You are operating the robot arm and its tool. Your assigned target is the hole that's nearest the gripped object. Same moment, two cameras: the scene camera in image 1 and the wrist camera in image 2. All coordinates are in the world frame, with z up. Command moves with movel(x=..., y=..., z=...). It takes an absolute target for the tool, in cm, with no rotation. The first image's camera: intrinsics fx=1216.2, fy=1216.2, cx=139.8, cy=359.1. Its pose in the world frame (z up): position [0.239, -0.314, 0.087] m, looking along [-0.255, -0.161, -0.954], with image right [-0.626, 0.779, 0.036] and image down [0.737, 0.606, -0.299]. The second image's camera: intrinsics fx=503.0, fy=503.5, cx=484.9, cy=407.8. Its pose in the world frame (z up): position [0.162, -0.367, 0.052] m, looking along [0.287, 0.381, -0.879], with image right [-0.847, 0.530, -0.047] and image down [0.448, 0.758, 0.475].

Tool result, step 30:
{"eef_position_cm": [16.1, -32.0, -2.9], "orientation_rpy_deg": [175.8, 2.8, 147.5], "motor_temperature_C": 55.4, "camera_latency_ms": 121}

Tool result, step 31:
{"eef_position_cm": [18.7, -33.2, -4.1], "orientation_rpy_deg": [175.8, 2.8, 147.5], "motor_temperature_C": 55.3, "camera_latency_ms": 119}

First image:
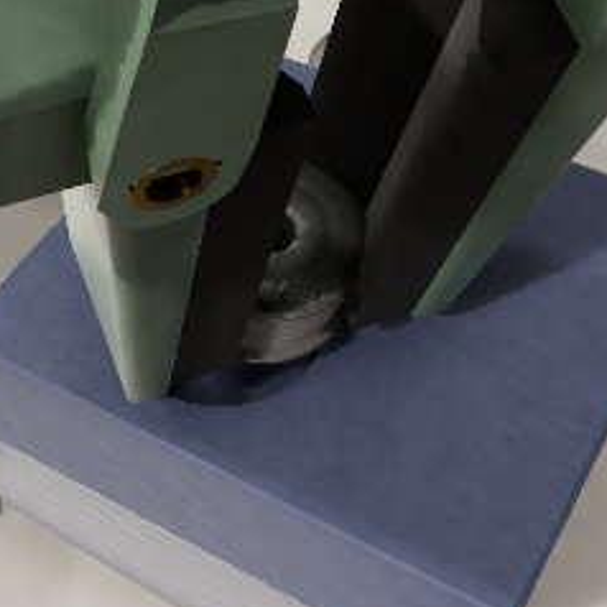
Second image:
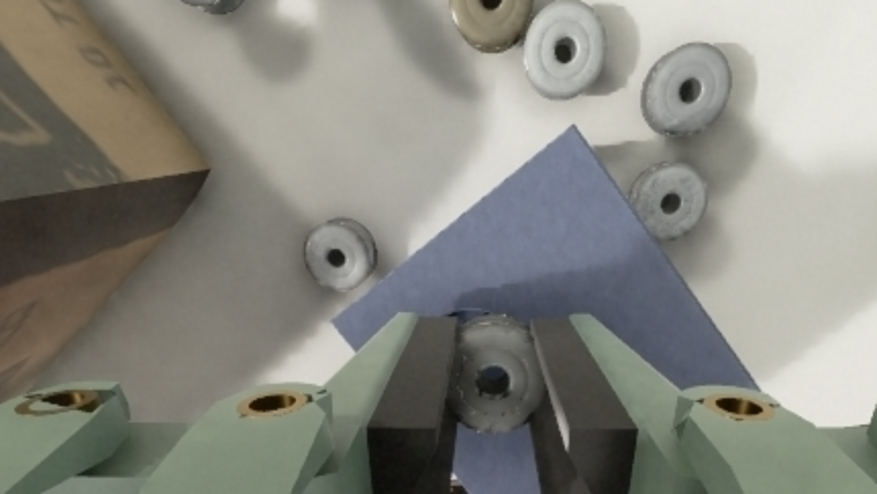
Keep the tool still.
movel(x=18.7, y=-33.2, z=-4.1)

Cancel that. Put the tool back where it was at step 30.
movel(x=16.1, y=-32.0, z=-2.9)

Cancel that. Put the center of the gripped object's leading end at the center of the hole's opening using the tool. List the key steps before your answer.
Now at [18.7, -33.2, -4.1]
Move by [0.5, -0.1, -0.4]
x: 18.7 + 0.5 = 19.2
y: -33.2 - 0.1 = -33.3
z: -4.1 - 0.4 = -4.5
Answer: movel(x=19.2, y=-33.3, z=-4.5)
